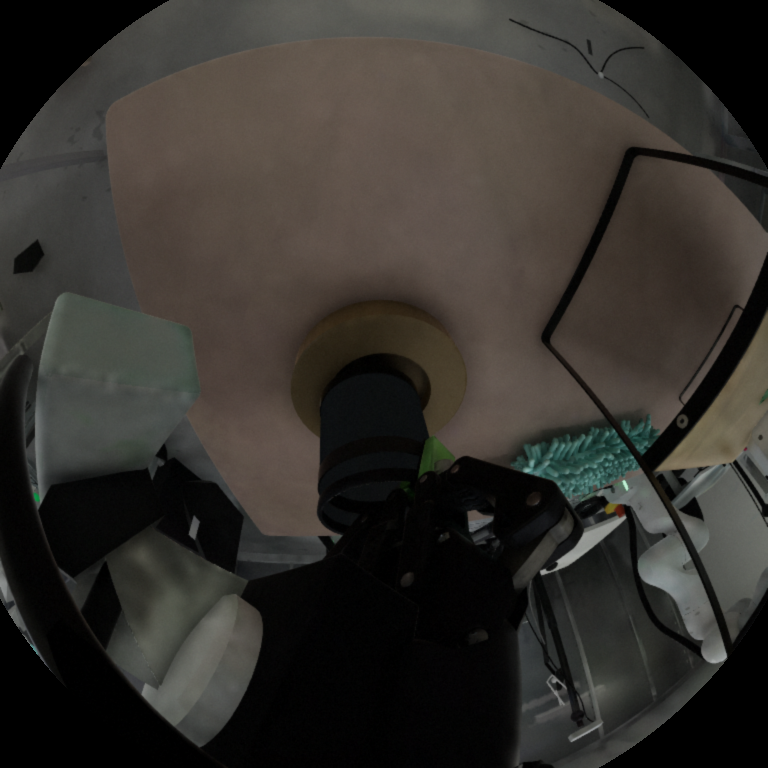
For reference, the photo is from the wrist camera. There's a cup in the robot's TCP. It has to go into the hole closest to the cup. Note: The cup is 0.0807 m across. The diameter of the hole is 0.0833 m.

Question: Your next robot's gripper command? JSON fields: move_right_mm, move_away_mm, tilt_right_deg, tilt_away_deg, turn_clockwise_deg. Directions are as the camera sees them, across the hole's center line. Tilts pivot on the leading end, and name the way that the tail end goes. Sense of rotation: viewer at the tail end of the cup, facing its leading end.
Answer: {"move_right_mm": 9.4, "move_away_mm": -3.4, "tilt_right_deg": -1, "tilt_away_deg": -1, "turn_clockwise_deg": 0}
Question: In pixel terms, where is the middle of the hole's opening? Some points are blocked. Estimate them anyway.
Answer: (380, 396)
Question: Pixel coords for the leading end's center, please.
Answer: (369, 404)
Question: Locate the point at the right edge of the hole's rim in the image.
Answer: (430, 390)
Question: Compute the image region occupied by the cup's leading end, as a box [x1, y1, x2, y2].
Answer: [319, 363, 418, 437]
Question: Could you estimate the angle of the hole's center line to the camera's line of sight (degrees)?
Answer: 41°
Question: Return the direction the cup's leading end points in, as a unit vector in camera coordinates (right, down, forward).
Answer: [-0.12, -0.63, 0.77]
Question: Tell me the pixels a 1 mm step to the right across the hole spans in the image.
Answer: 1.2
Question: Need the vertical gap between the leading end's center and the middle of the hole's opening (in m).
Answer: 0.0042 m
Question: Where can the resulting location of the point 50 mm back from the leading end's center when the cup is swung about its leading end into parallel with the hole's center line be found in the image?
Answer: (374, 452)
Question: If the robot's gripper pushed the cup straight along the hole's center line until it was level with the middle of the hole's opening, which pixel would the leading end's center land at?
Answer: (369, 401)
